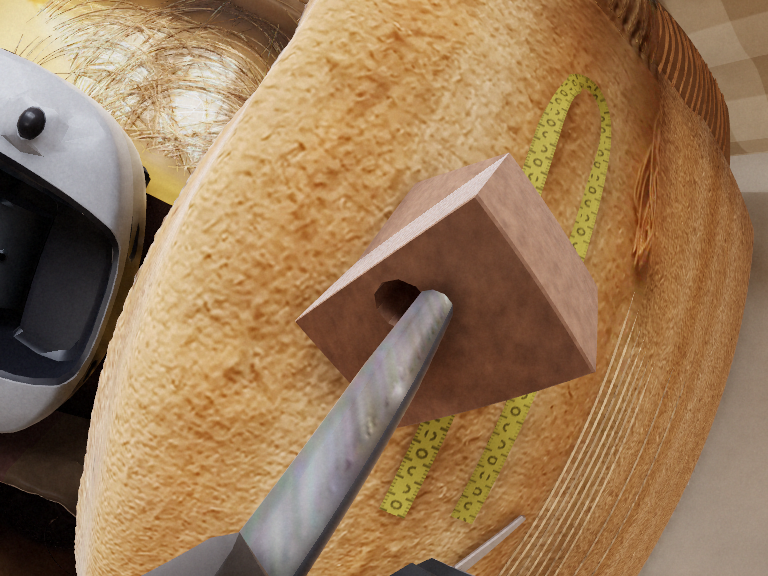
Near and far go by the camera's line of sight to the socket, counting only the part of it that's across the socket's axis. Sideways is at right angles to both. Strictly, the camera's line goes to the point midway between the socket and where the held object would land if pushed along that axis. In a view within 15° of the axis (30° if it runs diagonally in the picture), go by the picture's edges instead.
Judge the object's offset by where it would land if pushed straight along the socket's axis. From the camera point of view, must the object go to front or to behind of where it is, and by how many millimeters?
To behind, 10 mm
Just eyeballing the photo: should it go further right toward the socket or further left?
It should go further left.
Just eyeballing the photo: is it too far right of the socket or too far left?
It's too far right.
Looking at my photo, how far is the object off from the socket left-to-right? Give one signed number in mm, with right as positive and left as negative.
+7 mm
